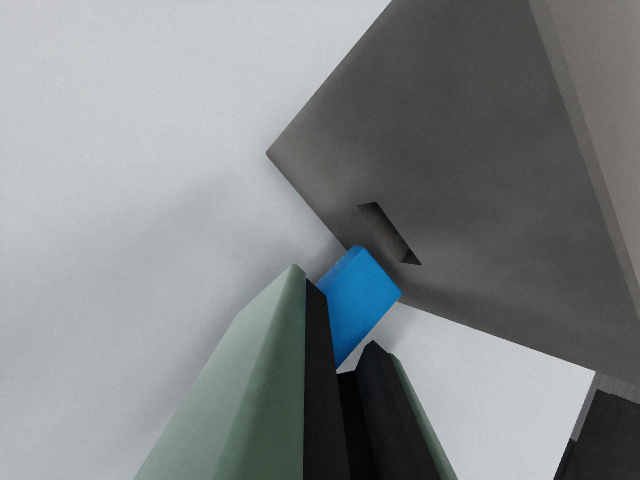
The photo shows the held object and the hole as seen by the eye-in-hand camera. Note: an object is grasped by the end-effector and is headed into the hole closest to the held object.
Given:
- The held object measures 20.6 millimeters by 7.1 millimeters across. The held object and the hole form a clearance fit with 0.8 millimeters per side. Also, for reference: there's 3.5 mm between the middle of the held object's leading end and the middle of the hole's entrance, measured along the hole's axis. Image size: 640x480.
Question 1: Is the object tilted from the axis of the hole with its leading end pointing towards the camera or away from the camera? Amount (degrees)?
Towards, 7 degrees
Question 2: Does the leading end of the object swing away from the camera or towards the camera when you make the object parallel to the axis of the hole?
Away
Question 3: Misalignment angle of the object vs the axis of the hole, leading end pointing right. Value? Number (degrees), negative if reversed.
4
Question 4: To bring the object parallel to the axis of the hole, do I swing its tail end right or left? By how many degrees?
Right, 4 degrees
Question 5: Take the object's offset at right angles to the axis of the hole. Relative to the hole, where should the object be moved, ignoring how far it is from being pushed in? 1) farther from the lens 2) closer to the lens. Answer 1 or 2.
2
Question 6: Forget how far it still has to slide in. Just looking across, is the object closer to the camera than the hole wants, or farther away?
farther away
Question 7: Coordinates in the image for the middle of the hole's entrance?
(388, 235)
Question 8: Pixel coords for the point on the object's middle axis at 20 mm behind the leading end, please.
(334, 316)
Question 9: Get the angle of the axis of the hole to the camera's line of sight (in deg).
62 degrees
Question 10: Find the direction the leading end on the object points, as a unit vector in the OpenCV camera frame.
[0.69, -0.70, 0.17]
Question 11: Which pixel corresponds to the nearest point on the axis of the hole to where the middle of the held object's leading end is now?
(381, 244)
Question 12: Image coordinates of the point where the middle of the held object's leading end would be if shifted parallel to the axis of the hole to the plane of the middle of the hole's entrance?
(385, 260)
